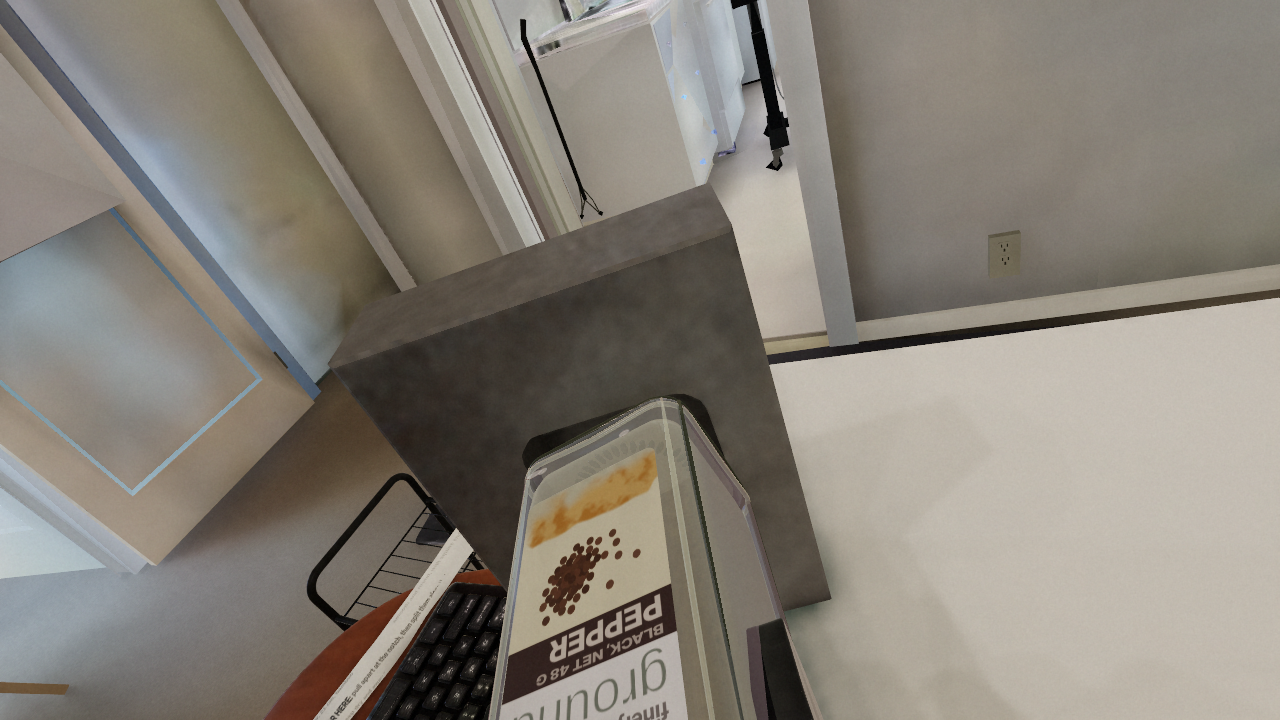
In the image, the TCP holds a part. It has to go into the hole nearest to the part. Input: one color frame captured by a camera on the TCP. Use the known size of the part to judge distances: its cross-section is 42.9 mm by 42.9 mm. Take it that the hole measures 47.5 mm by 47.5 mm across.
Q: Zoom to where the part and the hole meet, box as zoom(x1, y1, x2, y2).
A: zoom(370, 80, 1010, 720)
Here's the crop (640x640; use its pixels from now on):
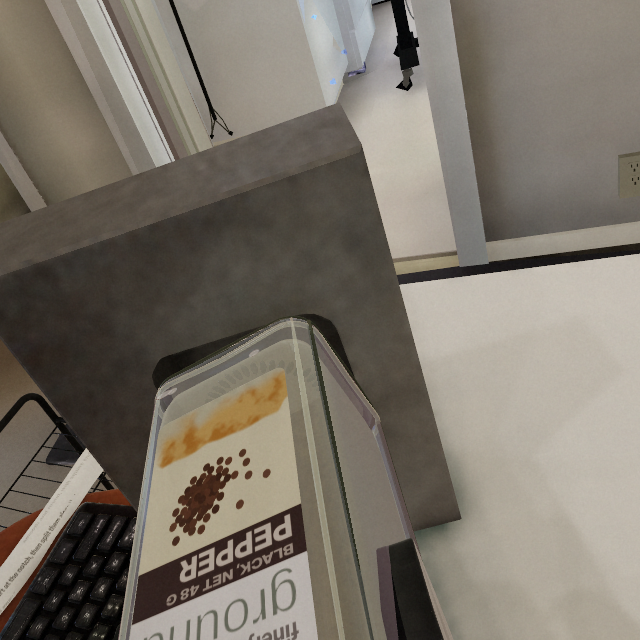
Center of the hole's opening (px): (265, 401)
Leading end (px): (269, 402)
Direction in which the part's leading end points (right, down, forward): [-0.06, -0.51, 0.86]
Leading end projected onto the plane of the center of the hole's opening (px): (267, 381)
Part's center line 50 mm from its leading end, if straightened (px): (289, 613)
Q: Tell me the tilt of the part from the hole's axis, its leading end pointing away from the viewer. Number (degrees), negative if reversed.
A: 3
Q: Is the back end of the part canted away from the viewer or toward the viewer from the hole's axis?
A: Toward
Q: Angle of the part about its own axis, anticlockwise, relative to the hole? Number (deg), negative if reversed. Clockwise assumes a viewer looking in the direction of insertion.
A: 12
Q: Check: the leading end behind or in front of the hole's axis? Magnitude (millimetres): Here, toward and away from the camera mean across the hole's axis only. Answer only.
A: In front, 7 mm
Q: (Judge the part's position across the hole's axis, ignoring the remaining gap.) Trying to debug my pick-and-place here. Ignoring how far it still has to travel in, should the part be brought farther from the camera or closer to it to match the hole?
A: Farther
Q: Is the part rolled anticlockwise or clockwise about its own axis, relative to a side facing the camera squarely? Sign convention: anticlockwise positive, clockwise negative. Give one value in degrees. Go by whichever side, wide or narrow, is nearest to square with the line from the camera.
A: 27
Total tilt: 3°
